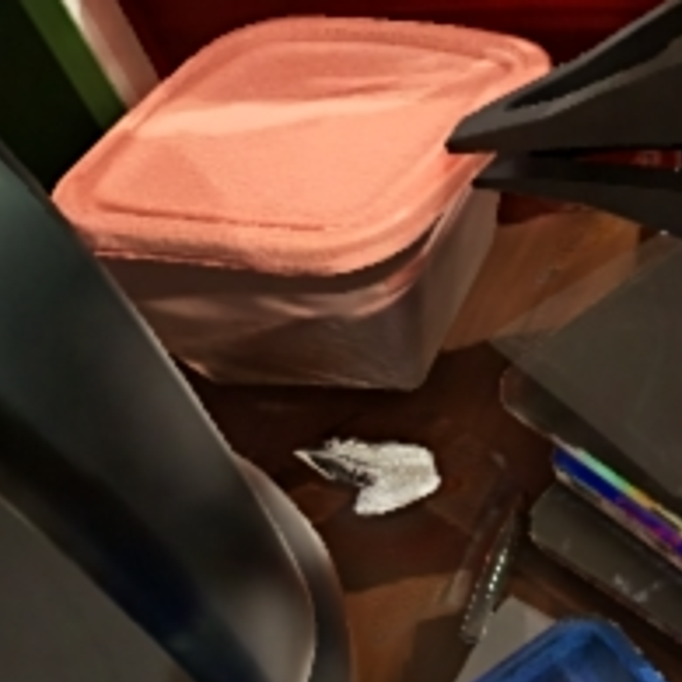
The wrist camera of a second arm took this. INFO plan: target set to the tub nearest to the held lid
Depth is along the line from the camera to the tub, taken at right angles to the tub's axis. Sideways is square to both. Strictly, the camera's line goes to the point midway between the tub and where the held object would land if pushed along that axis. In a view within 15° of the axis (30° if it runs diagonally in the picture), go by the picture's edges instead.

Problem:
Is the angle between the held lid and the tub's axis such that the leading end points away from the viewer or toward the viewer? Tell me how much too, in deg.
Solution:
1 deg toward
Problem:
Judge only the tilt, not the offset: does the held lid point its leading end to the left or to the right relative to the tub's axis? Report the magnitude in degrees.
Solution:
6 deg left
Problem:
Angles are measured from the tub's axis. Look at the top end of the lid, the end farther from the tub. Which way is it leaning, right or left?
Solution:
Right
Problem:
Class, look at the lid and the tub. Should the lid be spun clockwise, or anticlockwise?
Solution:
anticlockwise
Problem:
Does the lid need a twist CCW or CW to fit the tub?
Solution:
It needs an 8° twist CCW.
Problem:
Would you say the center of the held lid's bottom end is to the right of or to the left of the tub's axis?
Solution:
Right
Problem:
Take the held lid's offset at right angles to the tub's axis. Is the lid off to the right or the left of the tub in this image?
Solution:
The right
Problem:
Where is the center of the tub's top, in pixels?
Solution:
(291, 170)
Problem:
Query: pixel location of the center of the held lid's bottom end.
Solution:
(300, 136)
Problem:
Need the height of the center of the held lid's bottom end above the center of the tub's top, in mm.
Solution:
10.1
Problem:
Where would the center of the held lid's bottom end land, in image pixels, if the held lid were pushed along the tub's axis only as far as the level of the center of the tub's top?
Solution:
(311, 162)
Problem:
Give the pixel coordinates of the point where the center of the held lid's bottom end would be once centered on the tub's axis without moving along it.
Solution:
(279, 144)
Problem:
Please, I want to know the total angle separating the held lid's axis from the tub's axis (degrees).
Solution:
6
